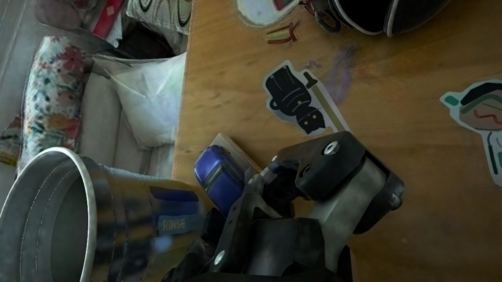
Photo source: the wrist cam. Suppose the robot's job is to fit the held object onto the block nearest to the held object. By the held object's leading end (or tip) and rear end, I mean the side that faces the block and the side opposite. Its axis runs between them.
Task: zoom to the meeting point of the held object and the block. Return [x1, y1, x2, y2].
[130, 82, 330, 282]
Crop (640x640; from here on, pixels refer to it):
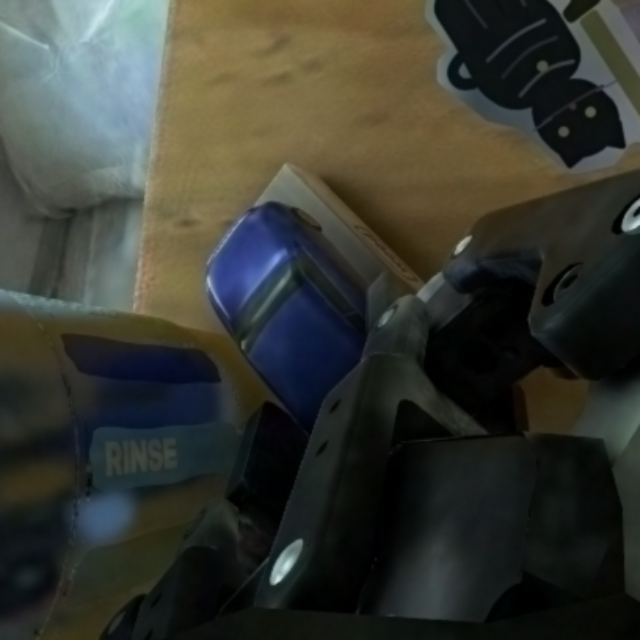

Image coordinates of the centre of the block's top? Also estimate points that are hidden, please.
[341, 286]

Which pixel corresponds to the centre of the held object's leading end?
[329, 325]

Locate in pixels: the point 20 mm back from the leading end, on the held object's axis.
[279, 320]

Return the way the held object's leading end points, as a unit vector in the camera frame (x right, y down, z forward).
[0.48, 0.19, 0.86]

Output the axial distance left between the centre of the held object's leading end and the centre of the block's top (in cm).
0.7 cm

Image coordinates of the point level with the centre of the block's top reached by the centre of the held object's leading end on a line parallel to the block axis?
[344, 326]

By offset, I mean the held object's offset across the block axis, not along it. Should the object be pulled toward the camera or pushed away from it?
pushed

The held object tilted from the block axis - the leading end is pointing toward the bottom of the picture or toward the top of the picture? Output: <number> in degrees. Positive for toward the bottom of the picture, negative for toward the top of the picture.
-1

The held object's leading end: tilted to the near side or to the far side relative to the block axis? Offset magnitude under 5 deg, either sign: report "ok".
ok

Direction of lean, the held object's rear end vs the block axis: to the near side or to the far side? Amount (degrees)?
0 deg
